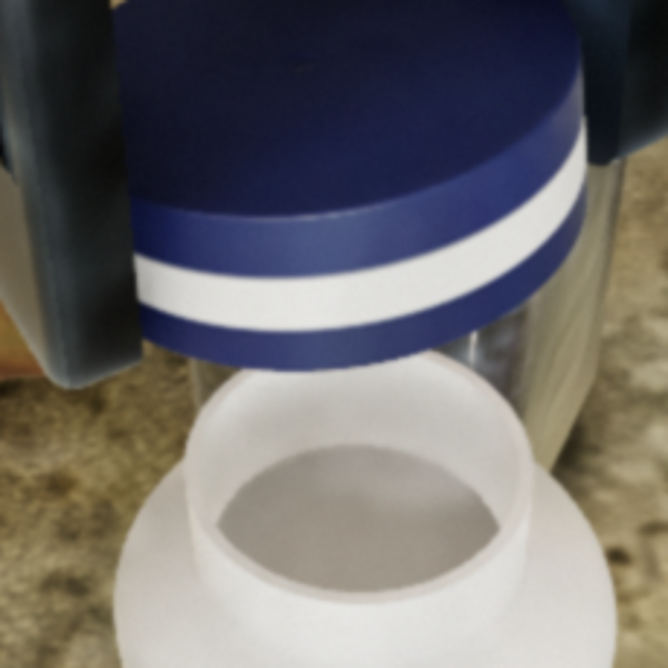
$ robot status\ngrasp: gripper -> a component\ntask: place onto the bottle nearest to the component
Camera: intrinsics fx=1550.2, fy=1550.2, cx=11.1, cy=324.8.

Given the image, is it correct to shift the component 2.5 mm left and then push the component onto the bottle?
No. That move goes the wrong way. Tilt the component's top 3° right and 5° toward the camera, pivoting on its leading end. Move the component 2.5 mm right. Then guide it straight on.
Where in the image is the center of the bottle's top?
[354, 461]
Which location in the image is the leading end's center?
[317, 205]
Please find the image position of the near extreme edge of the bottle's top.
[359, 606]
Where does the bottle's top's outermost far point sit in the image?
[350, 336]
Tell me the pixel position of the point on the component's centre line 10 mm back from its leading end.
[306, 98]
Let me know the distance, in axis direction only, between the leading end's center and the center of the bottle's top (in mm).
31.0 mm
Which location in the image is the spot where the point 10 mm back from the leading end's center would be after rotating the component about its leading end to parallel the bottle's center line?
[314, 105]
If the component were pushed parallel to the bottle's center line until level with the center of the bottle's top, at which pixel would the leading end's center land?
[326, 453]
